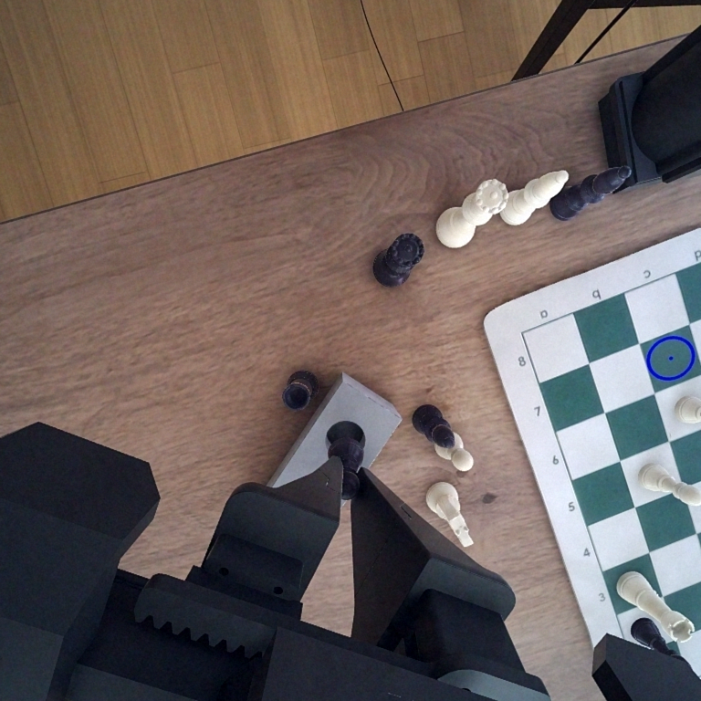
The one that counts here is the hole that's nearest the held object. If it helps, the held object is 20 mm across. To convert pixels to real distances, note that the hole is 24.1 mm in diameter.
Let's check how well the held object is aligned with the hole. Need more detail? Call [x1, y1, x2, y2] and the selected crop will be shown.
[290, 380, 400, 490]
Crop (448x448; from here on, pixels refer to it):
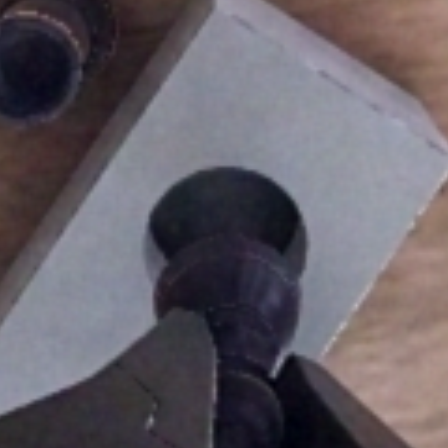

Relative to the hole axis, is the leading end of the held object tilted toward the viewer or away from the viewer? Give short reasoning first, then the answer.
Leading end at (227, 301)
20 mm back along its center line: (229, 397)
If it were straight, that would be at (231, 372)
The difference has a component of 25.9 px away from the viewer
At about 8.1 px/mm, that's 25.9 / 8.1 = 3.2 mm
Its rear end leans asin(3.2 / 20) = 9° that way, so its leading end points toward the viewer
So: Toward

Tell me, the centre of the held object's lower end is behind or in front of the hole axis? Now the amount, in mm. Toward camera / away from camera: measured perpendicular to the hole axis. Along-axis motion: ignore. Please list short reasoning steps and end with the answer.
Leading end at (227, 301), hole at (225, 246)
Gap along the axis ≈ 15.0 mm
Pushed straight in, it lands at (225, 258)
Its miss has a component of 11.9 px away from the viewer
Scale that way ≈ 6.6 px/mm
Offset = 11.9 / 6.6 = 1.8 mm
So: 1.8 mm behind

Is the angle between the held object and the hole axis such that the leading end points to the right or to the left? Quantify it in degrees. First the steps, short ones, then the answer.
Leading end at (227, 301)
20 mm back along its center line: (229, 397)
If it were straight, that would be at (231, 372)
The difference has a component of 3.9 px to the left
At about 8.48 px/mm, that's 3.9 / 8.48 = 0.5 mm
Its rear end leans asin(0.5 / 20) = 1° that way, so its leading end points to the right
So: 1° right

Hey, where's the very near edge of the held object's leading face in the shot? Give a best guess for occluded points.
(223, 234)

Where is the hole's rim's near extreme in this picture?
(221, 166)

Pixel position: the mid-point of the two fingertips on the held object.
(242, 361)

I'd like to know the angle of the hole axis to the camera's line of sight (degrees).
21

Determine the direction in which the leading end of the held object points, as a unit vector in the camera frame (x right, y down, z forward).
[-0.02, -0.24, 0.97]

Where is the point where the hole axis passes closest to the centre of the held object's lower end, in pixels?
(227, 288)
